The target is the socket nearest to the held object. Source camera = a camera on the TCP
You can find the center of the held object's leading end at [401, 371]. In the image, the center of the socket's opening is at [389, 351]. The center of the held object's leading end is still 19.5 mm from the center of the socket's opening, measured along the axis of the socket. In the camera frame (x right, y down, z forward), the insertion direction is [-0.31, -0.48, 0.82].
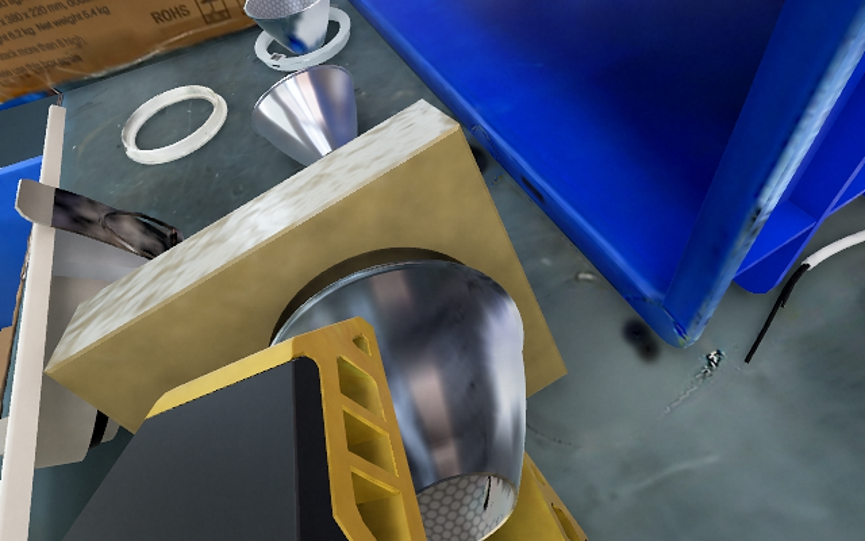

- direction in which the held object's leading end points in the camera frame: [-0.29, -0.54, 0.79]
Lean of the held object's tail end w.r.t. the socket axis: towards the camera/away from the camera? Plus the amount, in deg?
3.5° away
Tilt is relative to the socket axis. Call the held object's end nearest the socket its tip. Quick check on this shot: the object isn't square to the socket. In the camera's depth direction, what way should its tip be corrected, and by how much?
Away from the camera, 3.5°
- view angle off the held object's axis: 46.8°
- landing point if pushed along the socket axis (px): [385, 331]
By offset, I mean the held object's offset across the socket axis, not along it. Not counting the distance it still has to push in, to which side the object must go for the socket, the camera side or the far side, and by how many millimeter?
To the far side, 8.3 mm.
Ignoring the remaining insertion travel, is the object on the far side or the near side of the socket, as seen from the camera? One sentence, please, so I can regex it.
It is on the near side.
